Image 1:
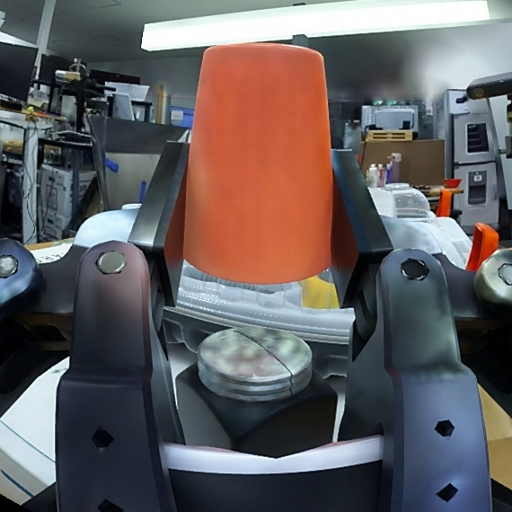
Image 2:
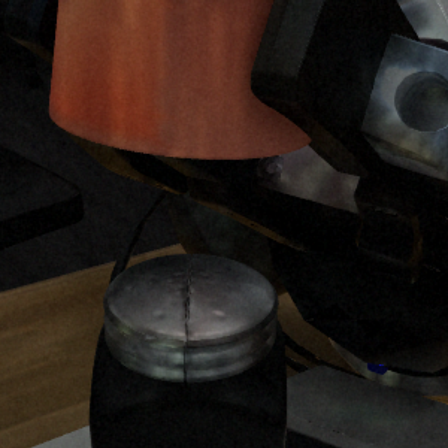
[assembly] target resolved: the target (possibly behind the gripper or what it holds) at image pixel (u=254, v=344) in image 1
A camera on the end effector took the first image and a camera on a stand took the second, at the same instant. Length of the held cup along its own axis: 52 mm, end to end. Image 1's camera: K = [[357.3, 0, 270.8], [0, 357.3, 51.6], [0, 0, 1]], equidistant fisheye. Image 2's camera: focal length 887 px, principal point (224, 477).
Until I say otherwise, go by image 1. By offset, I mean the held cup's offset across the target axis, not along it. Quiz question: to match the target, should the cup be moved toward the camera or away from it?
Toward it
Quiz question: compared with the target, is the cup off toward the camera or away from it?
Away from it
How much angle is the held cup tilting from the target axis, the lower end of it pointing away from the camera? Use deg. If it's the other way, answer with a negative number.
7
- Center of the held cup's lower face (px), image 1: (257, 250)
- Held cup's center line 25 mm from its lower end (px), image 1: (259, 159)
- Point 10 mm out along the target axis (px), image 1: (255, 314)
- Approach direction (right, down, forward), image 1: [-0.03, 0.97, -0.26]
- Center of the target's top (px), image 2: (195, 278)
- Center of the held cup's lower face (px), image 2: (183, 123)
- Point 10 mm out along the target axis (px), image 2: (196, 224)
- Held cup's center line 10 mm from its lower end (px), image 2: (188, 52)
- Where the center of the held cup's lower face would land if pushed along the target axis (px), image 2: (181, 286)
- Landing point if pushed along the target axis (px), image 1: (254, 337)
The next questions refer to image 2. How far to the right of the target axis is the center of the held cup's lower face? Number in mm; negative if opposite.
-2.3
